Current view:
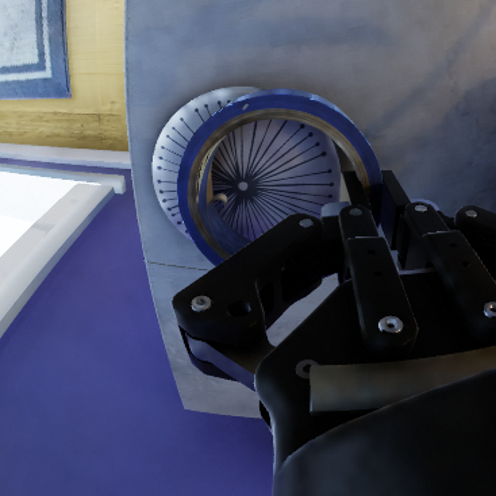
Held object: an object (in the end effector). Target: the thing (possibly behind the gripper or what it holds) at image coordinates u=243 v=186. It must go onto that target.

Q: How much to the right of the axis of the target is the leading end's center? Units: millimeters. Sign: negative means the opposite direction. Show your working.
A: Leading end at [281, 182], target at [243, 186]
Gap along the axis ≈ 6.9 mm
Pushed straight on, it lands at [281, 176]
Its miss has a component of 35.8 px to the right
Scale that way ≈ 1.89 px/mm
Offset = 35.8 / 1.89 = 18.9 mm
Answer: 18.9

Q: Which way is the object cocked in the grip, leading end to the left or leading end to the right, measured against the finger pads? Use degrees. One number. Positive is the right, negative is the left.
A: -1

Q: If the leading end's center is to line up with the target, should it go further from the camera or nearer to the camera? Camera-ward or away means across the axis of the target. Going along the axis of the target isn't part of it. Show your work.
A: Leading end at [281, 182], target at [243, 186]
Gap along the axis ≈ 6.9 mm
Pushed straight on, it lands at [281, 176]
Its miss has a component of 15.4 px nearer to the camera
Scale that way ≈ 1.68 px/mm
Offset = 15.4 / 1.68 = 9.2 mm
Answer: Further

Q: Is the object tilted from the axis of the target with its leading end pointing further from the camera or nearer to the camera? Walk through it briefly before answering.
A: Leading end at [281, 182]
20 mm back along its center line: [279, 198]
If it were straight, that would be at [279, 202]
The difference has a component of 3.9 px nearer to the camera
At about 1.9 px/mm, that's 3.9 / 1.9 = 2.1 mm
Its back end leans asin(2.1 / 20) = 6° that way, so its leading end points further from the camera
Answer: Further

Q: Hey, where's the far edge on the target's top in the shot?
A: [233, 260]

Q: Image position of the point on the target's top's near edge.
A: [257, 91]

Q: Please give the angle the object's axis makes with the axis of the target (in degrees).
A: 6°
